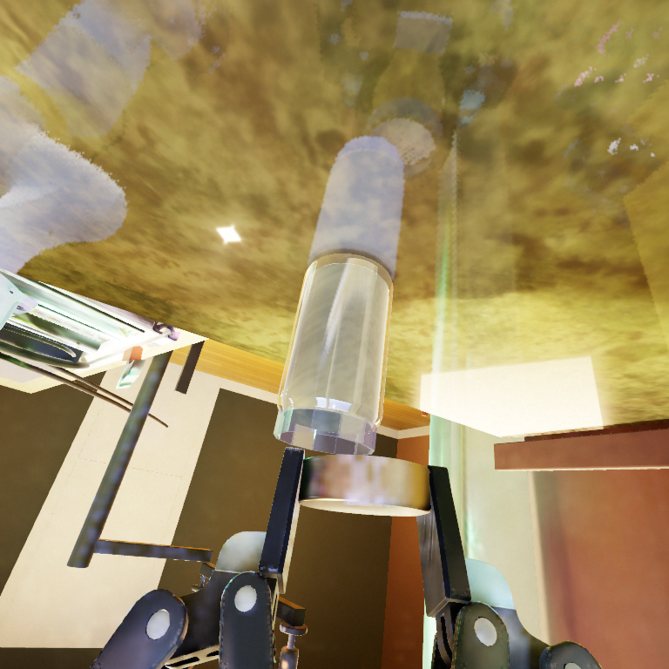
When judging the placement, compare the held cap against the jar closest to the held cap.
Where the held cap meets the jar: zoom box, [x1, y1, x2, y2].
[160, 299, 530, 669]
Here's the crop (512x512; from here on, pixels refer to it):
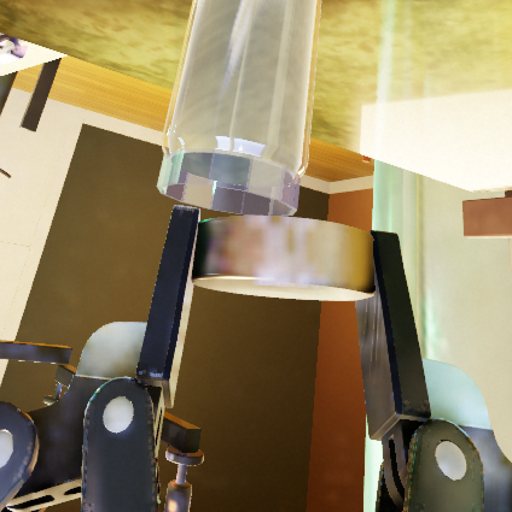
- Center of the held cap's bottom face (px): (282, 235)
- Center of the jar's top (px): (226, 202)
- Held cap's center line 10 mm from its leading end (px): (280, 278)
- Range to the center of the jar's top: 14.2 cm
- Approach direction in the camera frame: [0.15, -0.88, 0.44]
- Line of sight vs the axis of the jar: 81°
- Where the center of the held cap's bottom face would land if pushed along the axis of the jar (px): (285, 206)
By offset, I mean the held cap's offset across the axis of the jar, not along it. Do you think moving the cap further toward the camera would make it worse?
Yes
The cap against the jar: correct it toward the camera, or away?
away
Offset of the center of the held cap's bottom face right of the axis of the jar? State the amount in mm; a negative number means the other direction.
15.8
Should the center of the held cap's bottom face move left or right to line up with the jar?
Left
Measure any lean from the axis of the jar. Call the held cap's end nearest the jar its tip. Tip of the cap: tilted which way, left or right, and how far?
4° to the left
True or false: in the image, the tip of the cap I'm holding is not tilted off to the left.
False
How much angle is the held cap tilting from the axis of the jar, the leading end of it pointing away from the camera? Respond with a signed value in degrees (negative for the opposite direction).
4
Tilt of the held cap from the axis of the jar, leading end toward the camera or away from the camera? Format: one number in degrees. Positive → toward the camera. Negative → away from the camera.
-4
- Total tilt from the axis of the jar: 6°
